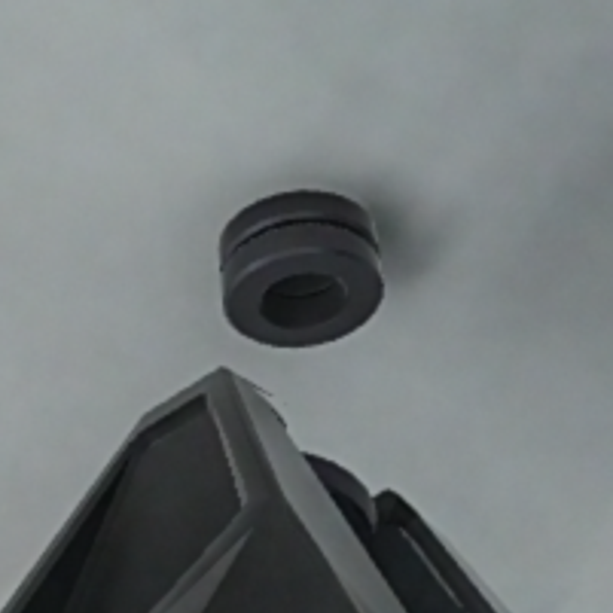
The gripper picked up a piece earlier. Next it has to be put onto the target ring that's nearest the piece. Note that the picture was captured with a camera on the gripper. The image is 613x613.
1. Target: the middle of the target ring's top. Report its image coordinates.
[304, 302]

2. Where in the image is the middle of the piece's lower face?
[286, 506]

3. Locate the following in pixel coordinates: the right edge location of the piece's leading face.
[376, 506]

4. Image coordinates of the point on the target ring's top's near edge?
[297, 251]

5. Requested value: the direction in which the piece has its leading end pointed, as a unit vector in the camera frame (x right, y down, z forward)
[0.06, -0.68, 0.73]

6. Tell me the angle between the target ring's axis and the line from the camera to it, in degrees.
52.5°

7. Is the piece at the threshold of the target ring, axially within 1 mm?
No

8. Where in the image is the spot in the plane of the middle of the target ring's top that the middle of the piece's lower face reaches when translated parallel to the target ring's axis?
[255, 275]

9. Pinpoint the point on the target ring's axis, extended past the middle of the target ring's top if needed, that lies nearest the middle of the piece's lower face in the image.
[338, 530]

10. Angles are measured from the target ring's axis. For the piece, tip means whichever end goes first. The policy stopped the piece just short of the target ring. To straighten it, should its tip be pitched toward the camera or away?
Its tip should be pitched toward the camera.

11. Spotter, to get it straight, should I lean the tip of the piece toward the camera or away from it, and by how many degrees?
Toward the camera, 8.6°

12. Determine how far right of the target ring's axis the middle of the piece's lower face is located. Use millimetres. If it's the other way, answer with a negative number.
-2.5

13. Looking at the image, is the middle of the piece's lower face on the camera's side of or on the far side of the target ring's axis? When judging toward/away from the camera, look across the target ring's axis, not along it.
Camera's side

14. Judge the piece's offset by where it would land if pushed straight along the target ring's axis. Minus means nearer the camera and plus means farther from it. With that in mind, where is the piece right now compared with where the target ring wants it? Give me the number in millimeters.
-3.1 mm
